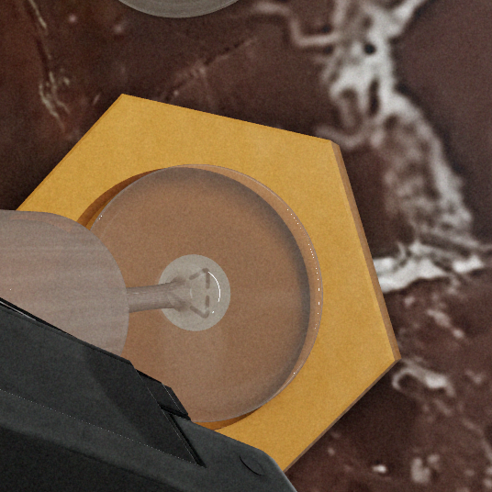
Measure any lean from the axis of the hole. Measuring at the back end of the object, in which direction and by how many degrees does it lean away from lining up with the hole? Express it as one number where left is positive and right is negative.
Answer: +3.7°

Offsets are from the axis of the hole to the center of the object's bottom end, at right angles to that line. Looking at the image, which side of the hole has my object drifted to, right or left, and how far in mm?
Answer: Right, 7 mm

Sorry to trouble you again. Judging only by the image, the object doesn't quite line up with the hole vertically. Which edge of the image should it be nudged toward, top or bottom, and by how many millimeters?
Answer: Bottom, 2 mm

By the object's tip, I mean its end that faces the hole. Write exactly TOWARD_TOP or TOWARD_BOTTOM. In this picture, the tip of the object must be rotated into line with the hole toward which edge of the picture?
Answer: TOWARD_BOTTOM

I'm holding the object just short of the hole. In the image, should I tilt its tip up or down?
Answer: Down

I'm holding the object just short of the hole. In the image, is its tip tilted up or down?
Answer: Up
